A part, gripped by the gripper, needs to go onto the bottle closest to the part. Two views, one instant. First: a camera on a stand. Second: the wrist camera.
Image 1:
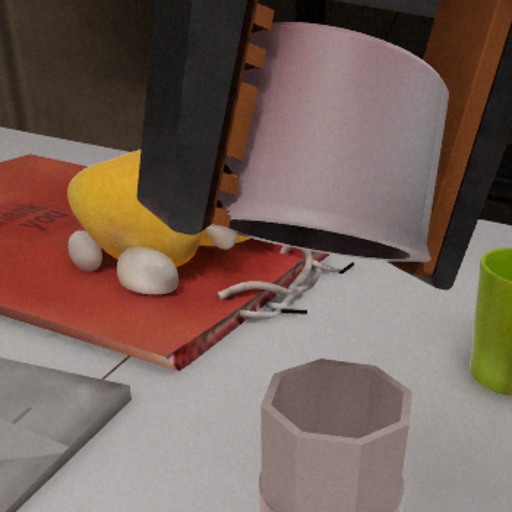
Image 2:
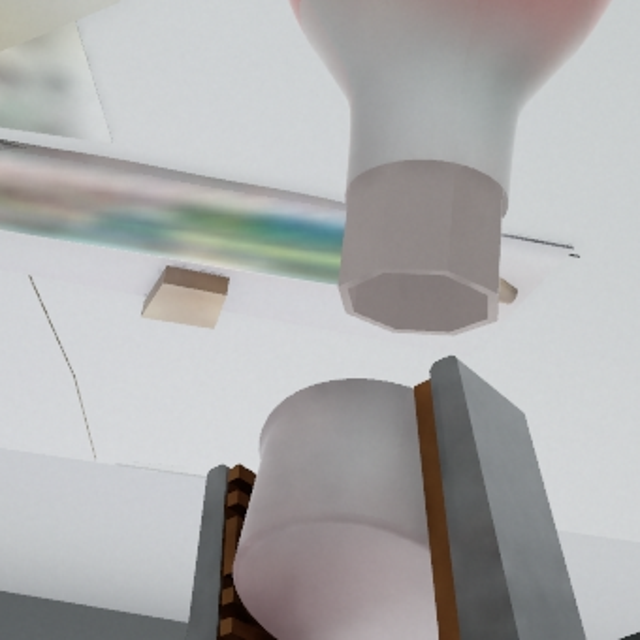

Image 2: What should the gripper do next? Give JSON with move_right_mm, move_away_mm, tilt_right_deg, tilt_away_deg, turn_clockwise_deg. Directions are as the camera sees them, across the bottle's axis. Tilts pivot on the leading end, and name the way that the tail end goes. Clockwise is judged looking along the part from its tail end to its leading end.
{"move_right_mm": 4.5, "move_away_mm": 0.0, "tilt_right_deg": 1, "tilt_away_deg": 28, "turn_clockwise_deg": 0}
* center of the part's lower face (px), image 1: (317, 241)
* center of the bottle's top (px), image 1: (339, 397)
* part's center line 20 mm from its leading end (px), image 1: (338, 89)
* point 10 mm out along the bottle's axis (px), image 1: (343, 342)
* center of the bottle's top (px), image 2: (417, 304)
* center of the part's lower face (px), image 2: (370, 464)
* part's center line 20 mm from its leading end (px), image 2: (353, 584)
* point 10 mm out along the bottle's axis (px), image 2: (412, 366)
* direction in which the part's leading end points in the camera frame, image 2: [0.24, -0.57, 0.79]
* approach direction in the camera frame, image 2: [0.17, -0.89, 0.43]
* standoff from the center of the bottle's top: 25 mm
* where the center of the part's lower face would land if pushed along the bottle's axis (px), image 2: (386, 301)
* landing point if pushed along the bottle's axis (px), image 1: (311, 392)
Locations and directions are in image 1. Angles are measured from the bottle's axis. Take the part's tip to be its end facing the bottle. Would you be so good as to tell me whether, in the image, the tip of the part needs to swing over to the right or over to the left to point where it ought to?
It needs to swing 5° over to the right.
